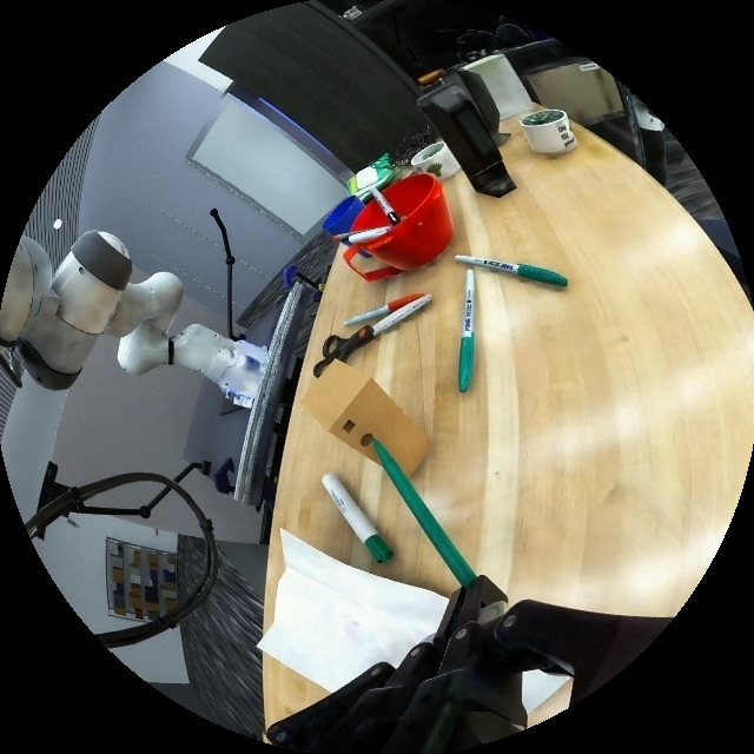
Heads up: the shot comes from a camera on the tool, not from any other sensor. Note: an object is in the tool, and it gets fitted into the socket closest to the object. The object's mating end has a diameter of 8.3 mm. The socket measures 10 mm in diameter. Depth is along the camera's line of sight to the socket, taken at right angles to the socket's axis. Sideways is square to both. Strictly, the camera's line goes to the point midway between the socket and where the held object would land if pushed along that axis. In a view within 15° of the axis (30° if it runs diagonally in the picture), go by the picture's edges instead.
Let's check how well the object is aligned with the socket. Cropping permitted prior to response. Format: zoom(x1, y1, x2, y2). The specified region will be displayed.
zoom(320, 410, 440, 530)
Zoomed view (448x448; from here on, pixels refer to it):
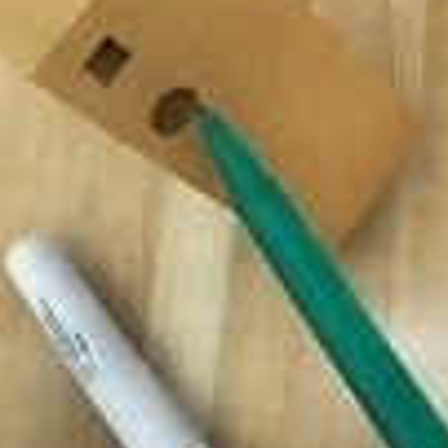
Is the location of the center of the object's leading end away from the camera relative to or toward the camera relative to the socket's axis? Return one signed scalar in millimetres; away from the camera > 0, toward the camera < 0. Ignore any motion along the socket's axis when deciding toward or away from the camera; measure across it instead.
0.7
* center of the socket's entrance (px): [174, 111]
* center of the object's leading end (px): [198, 105]
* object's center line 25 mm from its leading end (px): [264, 208]
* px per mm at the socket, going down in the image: 5.7
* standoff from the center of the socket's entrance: 2.8 mm
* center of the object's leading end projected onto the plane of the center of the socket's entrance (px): [189, 98]
